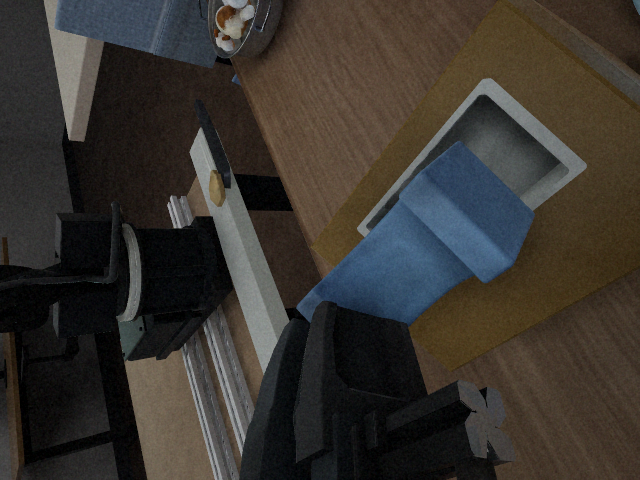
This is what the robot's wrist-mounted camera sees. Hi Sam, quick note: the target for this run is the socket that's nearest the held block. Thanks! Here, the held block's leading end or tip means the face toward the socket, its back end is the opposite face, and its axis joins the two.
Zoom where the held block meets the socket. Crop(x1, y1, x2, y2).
crop(250, 10, 640, 400)
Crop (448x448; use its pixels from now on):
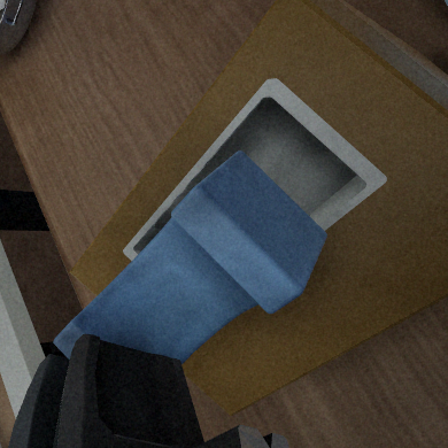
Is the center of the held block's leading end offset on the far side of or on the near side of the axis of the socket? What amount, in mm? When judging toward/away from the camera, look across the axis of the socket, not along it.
5 mm to the far side
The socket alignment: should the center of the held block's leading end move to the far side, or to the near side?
near side
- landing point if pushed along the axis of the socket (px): (223, 233)
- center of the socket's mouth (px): (231, 221)
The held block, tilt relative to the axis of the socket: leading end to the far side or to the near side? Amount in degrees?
5° to the far side
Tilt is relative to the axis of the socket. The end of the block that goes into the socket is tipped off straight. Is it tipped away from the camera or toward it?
away
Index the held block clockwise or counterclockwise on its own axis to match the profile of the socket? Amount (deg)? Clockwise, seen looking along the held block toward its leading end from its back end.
1° counterclockwise
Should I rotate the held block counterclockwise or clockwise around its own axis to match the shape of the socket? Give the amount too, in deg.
1° counterclockwise
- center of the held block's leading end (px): (200, 267)
